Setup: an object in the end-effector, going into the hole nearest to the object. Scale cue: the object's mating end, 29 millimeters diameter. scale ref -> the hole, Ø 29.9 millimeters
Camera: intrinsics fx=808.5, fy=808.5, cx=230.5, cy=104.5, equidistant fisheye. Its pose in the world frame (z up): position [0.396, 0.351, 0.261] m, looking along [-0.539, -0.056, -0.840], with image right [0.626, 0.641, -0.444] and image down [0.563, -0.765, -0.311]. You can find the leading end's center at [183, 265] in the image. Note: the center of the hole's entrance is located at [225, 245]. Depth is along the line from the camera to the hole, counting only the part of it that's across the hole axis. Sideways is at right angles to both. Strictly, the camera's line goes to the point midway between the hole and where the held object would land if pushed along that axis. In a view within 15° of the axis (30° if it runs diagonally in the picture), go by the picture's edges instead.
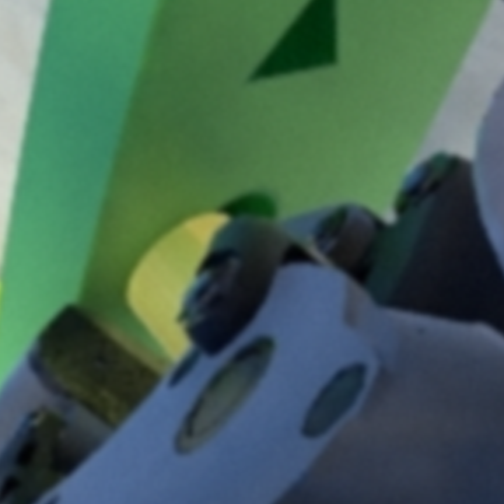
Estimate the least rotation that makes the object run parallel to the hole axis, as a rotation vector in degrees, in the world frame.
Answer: [0, 1, 0]

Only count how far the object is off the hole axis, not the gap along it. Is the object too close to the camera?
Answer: Yes.

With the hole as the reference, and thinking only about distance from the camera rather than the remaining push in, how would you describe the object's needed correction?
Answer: Further from the camera

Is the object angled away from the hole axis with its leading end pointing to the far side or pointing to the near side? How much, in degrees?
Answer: far side, 1.4°

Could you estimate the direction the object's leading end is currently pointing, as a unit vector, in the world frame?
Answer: [-1.00, -0.01, -0.02]

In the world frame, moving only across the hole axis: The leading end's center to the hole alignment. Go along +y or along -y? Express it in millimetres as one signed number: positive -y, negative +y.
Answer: -7.4

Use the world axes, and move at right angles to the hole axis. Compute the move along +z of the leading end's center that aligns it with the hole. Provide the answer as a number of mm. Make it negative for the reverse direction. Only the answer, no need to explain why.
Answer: -10.5

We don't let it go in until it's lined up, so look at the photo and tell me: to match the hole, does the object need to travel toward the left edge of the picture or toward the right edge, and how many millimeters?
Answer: Toward the right edge, 9.7 mm

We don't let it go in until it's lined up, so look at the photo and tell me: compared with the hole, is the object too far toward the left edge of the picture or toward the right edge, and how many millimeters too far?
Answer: Toward the left edge, 9.7 mm

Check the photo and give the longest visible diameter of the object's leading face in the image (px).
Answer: 133 px

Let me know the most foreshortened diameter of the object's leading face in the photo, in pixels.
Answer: 64 px

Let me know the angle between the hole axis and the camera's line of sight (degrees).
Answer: 64.0°

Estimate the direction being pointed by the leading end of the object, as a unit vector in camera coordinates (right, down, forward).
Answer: [-0.62, -0.55, 0.56]

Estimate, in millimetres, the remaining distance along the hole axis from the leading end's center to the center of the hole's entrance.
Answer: 0.7 mm

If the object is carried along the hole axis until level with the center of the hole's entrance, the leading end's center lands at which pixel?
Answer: [181, 263]
